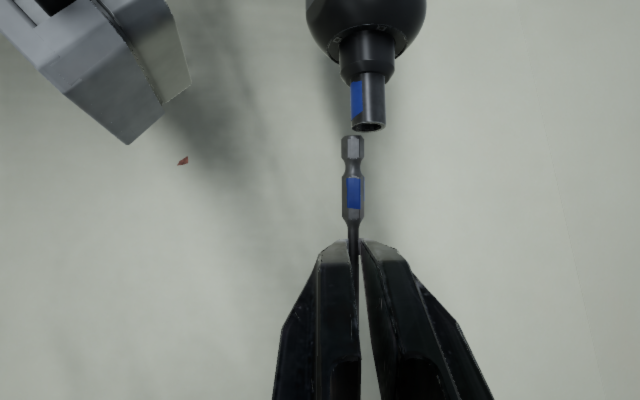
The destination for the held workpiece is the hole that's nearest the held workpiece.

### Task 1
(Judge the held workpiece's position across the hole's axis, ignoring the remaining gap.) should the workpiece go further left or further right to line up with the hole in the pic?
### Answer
further right
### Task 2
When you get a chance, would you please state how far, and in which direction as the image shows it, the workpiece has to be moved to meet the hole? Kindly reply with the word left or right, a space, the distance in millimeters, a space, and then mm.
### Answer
right 4.9 mm
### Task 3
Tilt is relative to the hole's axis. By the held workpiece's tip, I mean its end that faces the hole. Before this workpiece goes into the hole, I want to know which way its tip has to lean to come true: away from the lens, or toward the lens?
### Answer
Away from the lens
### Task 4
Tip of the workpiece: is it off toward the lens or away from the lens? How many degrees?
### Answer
Toward the lens, 13°
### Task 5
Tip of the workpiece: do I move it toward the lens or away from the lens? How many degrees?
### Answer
Away from the lens, 13°
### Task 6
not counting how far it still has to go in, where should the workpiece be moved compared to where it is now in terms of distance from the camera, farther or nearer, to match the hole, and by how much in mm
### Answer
nearer, 3.3 mm
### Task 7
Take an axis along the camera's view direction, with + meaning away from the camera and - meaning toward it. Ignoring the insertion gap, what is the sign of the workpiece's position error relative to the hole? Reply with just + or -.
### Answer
+
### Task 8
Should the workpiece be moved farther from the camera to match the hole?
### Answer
No
